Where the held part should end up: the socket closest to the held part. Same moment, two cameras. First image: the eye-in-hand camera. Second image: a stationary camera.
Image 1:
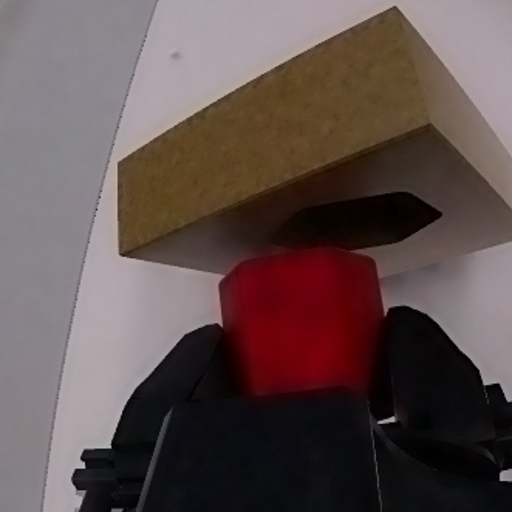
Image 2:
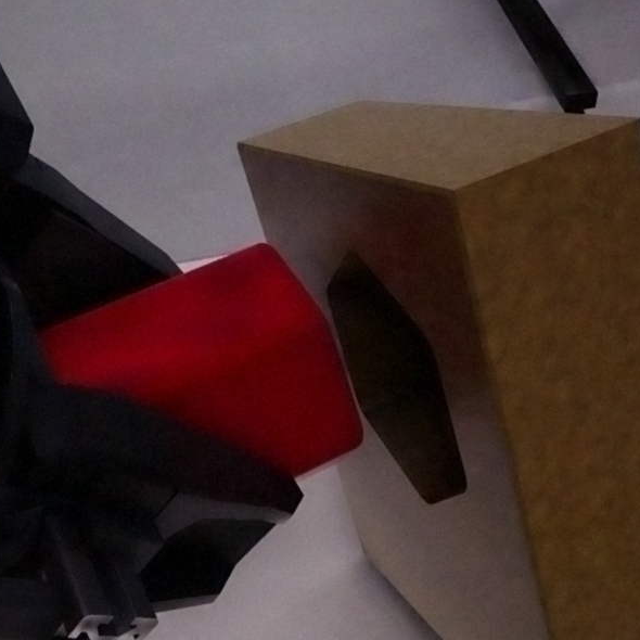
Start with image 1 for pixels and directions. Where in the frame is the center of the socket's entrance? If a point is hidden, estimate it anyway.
[355, 228]
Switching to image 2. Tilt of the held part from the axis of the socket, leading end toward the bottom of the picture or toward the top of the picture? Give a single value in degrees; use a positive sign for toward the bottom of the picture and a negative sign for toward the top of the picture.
-1
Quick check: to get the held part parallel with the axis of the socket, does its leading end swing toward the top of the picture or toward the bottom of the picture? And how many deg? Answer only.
Down, 1°
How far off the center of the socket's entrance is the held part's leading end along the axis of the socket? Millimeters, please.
6.5 mm
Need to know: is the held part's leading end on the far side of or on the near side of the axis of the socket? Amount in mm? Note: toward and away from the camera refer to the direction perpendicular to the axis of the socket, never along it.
Far side, 15.1 mm
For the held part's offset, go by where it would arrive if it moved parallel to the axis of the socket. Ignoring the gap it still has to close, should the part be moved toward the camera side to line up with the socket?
Yes
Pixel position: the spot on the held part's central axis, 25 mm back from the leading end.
[179, 409]
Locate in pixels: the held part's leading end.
[310, 351]
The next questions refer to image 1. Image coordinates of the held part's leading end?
[295, 267]
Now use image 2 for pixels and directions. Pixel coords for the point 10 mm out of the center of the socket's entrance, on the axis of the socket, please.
[336, 406]
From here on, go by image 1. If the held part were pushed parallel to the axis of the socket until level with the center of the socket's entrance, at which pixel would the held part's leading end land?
[292, 244]
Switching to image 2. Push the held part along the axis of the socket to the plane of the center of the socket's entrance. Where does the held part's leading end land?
[343, 337]
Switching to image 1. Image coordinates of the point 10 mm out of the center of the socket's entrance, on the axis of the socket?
[362, 265]
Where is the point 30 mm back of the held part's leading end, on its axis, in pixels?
[311, 380]
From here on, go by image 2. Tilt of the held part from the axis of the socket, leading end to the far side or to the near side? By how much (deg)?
Near side, 1°
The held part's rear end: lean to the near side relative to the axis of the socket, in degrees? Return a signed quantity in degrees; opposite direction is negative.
-1
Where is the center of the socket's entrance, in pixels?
[391, 382]
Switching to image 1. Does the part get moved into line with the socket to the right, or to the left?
right
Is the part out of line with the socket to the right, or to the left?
left
